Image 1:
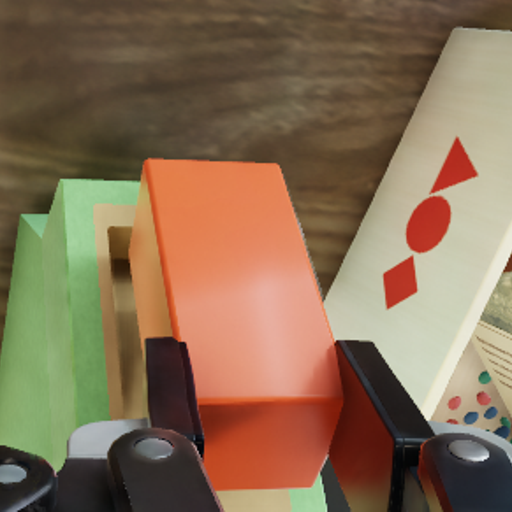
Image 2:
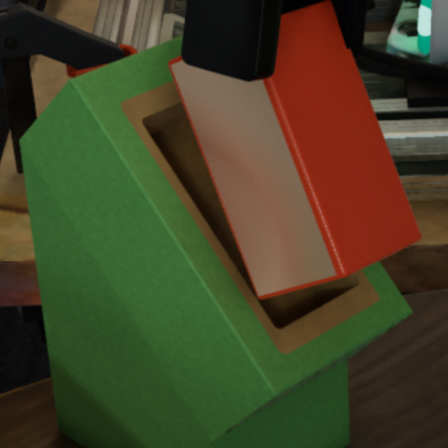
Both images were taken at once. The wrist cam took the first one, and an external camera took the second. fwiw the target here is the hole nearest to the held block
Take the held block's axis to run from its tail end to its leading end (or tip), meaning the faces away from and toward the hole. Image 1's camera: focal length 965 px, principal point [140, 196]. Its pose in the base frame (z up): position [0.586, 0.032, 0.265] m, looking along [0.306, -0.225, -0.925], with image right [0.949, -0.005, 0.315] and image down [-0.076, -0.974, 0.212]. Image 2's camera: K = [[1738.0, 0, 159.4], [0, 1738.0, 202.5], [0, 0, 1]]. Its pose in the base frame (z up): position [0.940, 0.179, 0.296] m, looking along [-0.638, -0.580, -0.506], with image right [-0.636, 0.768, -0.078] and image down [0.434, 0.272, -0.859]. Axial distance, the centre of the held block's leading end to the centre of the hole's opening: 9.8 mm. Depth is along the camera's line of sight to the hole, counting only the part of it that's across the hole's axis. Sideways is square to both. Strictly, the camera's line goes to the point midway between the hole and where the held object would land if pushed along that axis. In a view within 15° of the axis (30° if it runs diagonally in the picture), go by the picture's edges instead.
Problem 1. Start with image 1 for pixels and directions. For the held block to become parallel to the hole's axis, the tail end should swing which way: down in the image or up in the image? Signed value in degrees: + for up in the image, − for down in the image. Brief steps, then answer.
Leading end at [211, 360]
20 mm back along its center line: [232, 298]
If it were straight, that would be at [242, 323]
The difference has a component of 25.7 px up in the image
At about 4.82 px/mm, that's 25.7 / 4.82 = 5.3 mm
Its tail end leans asin(5.3 / 20) = 15° that way, so its leading end points down in the image
=> -15
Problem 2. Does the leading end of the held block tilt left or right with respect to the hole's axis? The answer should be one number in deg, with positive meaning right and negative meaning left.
4
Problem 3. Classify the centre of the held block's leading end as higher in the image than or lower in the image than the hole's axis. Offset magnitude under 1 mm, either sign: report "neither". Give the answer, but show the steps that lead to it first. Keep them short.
Leading end at [211, 360], hole at [186, 350]
Gap along the axis ≈ 9.8 mm
Pushed straight in, it lands at [198, 376]
Its miss has a component of 25.8 px down in the image
Scale that way ≈ 4.37 px/mm
Offset = 25.8 / 4.37 = 5.9 mm
=> Lower
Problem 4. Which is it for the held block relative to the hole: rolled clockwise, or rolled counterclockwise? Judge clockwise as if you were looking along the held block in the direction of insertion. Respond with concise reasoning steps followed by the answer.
Across its leading end, its midline runs from [142, 360] to [279, 360]
Matched to the hole, that would run from [142, 363] to [279, 358]
So it's rolled about 2° clockwise
=> Clockwise
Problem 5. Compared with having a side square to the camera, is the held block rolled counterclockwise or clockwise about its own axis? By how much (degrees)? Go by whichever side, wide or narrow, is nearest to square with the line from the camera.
Counterclockwise, 24°
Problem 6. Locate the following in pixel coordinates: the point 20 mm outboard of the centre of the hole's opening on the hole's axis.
[213, 313]
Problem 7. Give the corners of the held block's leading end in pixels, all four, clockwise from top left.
[127, 252], [252, 255], [313, 490], [160, 494]
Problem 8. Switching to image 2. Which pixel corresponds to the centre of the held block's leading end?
[252, 165]
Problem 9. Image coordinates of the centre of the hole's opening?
[251, 202]
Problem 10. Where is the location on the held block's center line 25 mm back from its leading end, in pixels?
[324, 139]
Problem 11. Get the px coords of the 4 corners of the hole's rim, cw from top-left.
[139, 119], [226, 82], [360, 283], [277, 331]
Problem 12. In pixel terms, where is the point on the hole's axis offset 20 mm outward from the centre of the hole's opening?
[294, 163]
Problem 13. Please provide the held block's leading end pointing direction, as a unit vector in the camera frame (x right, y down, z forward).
[-0.62, 0.22, 0.75]
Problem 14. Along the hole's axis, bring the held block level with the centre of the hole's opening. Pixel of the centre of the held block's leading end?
[232, 184]
